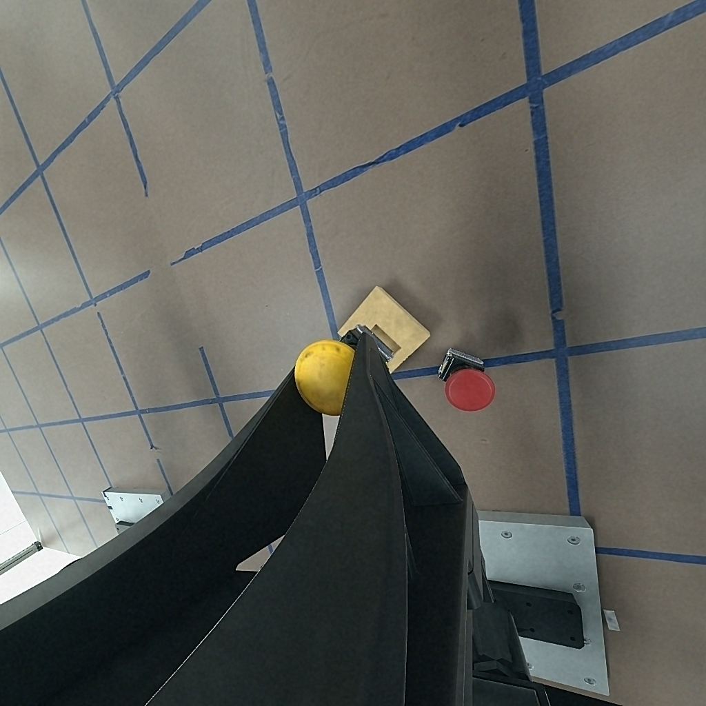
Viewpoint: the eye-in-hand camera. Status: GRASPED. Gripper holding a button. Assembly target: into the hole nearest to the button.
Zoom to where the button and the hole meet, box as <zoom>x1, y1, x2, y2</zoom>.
<zoom>280, 270, 420, 410</zoom>
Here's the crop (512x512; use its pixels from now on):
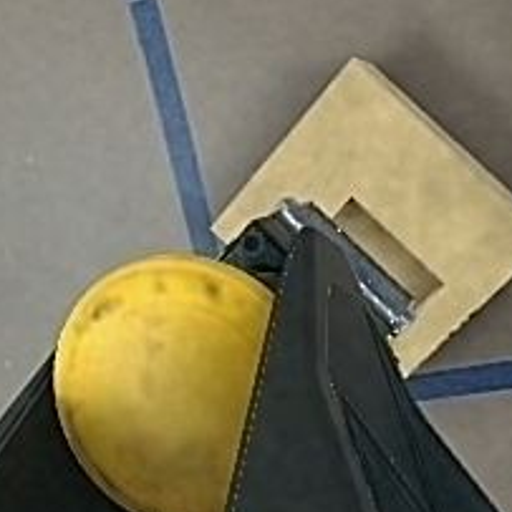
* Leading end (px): (320, 295)
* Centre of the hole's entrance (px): (363, 276)
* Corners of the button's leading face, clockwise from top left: (306, 195), (421, 304), (334, 391), (227, 286)
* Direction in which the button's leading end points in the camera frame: [0.31, -0.19, 0.93]

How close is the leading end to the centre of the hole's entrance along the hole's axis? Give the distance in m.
Unclear from this far: about 0.0640 to 0.0910 m. A closer look would help.
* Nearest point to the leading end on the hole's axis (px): (301, 335)
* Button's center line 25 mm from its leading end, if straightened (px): (289, 321)

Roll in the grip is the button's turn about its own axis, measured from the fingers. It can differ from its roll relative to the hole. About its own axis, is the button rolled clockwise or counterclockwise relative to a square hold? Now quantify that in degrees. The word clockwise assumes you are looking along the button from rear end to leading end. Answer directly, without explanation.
25° counterclockwise

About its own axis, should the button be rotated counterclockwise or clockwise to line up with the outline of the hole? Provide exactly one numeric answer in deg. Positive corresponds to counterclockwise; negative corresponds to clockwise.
0

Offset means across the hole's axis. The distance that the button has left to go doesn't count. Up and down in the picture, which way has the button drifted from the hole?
Up

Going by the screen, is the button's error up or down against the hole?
The error is up on the screen.
